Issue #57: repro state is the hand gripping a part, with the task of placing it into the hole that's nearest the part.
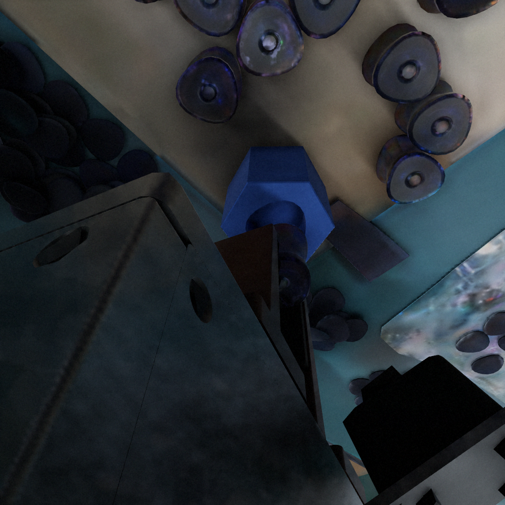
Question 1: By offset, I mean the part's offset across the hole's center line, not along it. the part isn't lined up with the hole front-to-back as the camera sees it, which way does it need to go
forward, toward the camera
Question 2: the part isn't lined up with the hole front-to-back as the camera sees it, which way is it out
back, away from the camera
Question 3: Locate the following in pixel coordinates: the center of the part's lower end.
(278, 248)
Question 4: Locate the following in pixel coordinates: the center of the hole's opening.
(277, 227)
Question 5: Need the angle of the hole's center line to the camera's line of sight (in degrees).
32.9°
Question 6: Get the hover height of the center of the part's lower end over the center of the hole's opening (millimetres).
12 mm
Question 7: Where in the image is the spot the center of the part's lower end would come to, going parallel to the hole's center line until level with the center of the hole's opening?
(277, 231)
